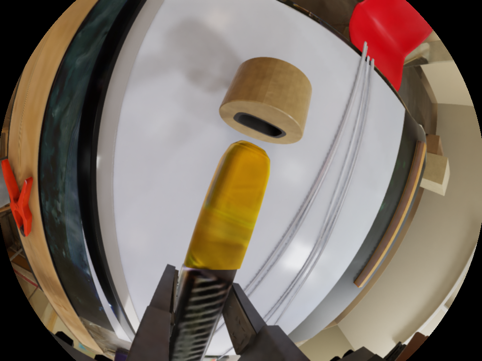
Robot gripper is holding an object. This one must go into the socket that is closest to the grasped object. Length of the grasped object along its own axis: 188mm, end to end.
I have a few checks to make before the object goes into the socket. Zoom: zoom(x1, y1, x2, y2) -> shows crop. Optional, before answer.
zoom(120, 40, 370, 290)
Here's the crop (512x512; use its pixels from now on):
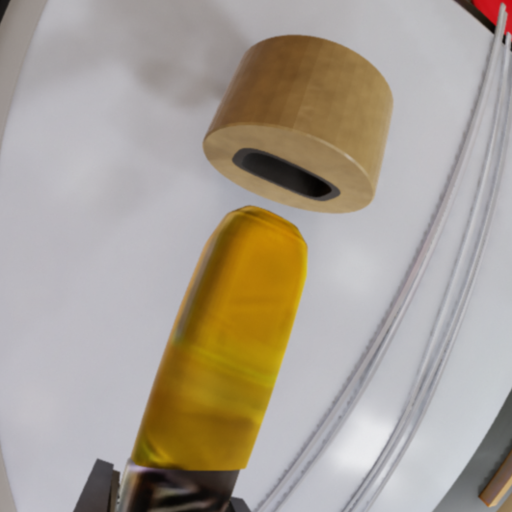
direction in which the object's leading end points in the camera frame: [0.29, -0.90, 0.33]
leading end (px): (271, 216)
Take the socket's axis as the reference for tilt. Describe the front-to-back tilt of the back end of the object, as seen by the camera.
Leaning toward the camera
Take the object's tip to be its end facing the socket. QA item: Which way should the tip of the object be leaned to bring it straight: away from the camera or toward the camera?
The tip should be leaned 15° toward the camera.
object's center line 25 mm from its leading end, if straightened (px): (243, 299)
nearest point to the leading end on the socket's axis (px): (269, 225)
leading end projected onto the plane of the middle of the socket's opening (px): (289, 163)
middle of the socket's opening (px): (286, 176)
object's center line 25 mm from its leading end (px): (245, 295)
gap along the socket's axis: 18.0 mm
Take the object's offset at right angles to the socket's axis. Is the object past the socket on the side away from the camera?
No
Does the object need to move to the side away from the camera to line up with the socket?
Yes
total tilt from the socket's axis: 15 degrees
